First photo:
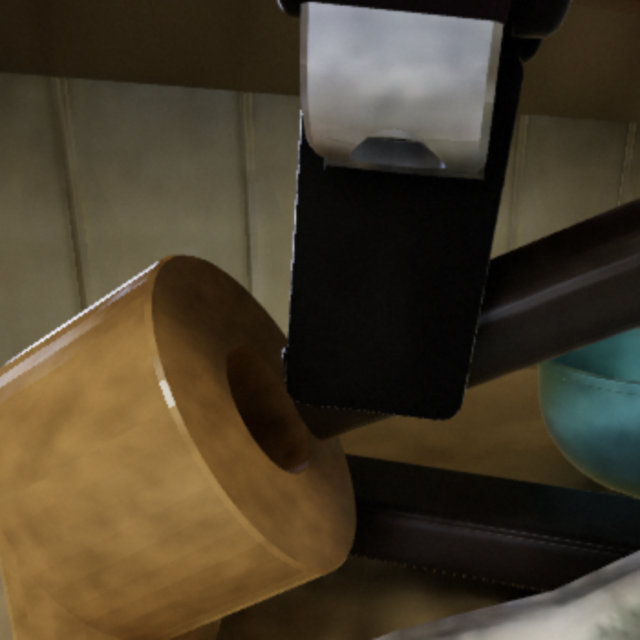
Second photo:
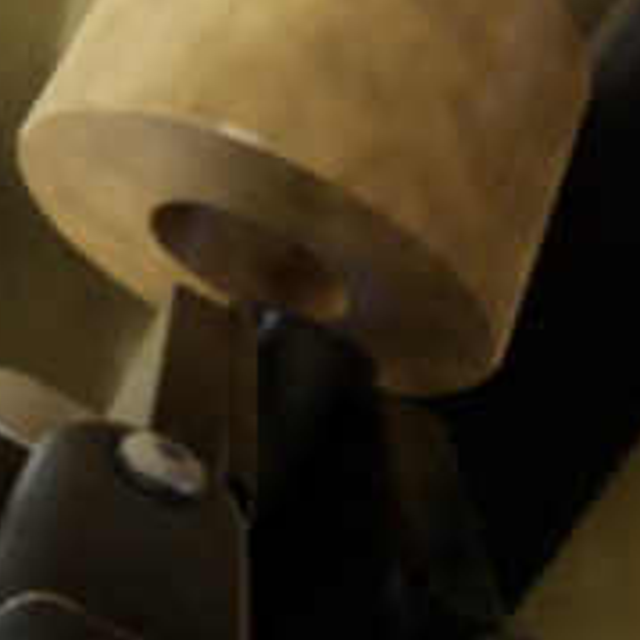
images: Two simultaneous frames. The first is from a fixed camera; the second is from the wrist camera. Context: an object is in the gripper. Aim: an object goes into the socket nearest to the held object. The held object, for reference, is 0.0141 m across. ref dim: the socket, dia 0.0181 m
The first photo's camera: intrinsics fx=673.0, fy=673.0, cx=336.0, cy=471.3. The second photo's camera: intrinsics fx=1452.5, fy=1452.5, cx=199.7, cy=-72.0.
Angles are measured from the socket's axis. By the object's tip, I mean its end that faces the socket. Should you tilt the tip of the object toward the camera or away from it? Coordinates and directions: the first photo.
away

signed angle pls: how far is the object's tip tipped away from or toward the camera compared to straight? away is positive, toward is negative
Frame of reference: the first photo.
-3°

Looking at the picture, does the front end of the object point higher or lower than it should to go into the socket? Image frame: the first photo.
higher

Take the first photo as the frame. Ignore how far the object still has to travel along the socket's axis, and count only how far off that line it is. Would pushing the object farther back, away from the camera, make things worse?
Yes

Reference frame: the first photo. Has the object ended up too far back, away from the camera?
Yes
